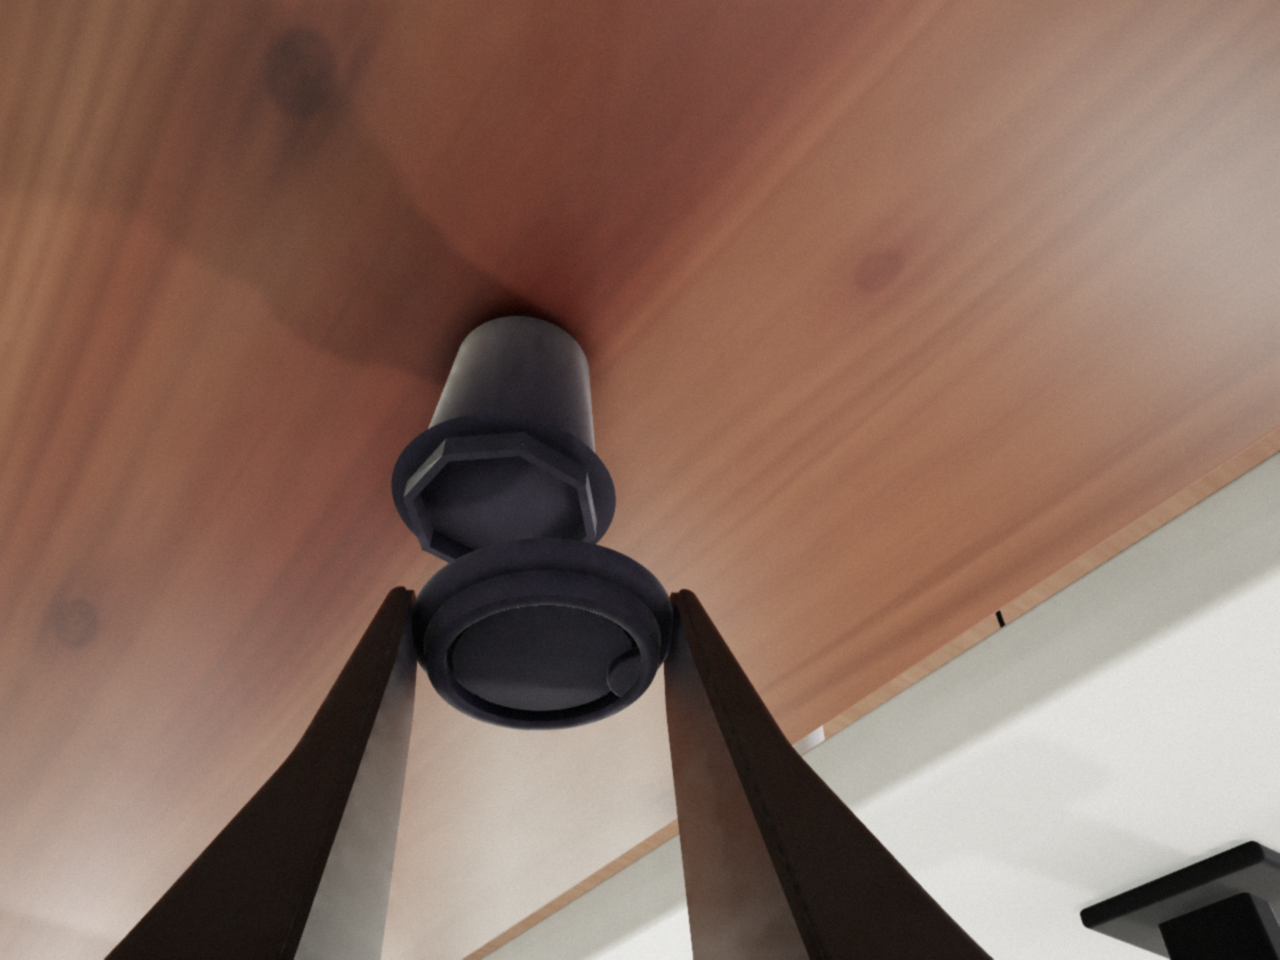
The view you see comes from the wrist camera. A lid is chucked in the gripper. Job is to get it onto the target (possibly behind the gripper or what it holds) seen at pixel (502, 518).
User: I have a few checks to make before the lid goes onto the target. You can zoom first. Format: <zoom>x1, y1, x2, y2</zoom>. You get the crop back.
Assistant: <zoom>310, 330, 830, 850</zoom>
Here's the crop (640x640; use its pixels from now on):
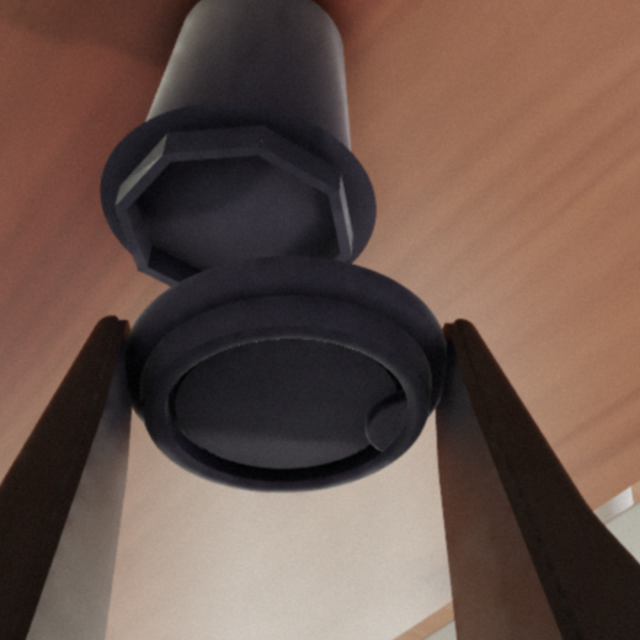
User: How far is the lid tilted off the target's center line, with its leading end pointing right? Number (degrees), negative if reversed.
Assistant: -4
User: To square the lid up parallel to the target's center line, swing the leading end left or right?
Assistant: Right
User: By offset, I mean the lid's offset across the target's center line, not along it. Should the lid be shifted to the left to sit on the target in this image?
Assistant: Yes
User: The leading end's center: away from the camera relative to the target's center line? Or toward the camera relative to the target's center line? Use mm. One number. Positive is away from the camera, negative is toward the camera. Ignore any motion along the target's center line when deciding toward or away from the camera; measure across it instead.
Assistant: -3.5
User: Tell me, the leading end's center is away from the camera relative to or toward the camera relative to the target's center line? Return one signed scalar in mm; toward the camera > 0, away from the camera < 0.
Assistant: +3.5
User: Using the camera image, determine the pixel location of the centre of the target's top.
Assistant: x=236, y=232
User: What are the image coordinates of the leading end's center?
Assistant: x=287, y=363
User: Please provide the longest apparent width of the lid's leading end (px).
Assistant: 324
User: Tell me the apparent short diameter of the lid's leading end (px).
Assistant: 199
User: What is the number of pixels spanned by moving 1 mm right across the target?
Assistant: 7.9
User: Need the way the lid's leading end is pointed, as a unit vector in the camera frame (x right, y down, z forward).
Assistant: [-0.07, -0.69, 0.72]
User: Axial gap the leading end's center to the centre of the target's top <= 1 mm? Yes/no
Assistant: No
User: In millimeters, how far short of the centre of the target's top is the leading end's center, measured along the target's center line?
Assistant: 22.7 mm
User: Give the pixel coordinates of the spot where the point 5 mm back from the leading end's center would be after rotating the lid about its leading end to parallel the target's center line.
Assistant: x=284, y=400
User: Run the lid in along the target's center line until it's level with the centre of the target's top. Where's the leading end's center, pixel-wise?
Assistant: x=300, y=220
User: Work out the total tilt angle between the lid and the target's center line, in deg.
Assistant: 4
